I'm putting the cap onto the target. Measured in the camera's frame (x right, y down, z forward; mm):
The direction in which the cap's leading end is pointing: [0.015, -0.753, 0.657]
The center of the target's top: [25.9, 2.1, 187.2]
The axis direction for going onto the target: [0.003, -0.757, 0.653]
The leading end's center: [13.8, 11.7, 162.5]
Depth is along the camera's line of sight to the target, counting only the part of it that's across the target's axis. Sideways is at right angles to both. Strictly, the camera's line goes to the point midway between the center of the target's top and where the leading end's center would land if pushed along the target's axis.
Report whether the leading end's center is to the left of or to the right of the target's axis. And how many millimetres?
10.1 mm left
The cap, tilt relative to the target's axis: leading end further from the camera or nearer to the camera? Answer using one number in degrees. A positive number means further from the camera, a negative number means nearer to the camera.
0
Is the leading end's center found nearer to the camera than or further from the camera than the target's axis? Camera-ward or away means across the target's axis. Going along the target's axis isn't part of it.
nearer
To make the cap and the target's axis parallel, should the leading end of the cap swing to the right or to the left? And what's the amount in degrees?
1° left
